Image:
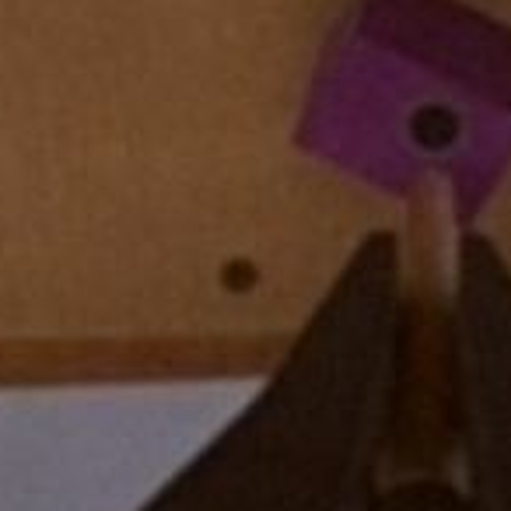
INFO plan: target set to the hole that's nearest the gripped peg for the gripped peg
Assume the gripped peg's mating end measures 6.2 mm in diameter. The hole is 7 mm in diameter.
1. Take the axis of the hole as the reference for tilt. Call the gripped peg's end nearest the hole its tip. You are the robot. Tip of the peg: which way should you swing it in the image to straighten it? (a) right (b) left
a
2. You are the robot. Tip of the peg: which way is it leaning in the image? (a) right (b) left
b
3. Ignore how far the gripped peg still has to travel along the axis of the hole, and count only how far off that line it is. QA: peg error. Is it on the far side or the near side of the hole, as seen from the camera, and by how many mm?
Far side, 2.0 mm
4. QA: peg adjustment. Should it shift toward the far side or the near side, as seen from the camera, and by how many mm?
Near side, 2.0 mm
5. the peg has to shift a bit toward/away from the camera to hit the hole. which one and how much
toward, 2.0 mm
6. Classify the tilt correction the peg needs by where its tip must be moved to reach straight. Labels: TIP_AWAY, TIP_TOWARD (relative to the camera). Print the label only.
TIP_AWAY
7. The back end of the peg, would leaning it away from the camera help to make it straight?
No
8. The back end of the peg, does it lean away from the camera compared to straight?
Yes
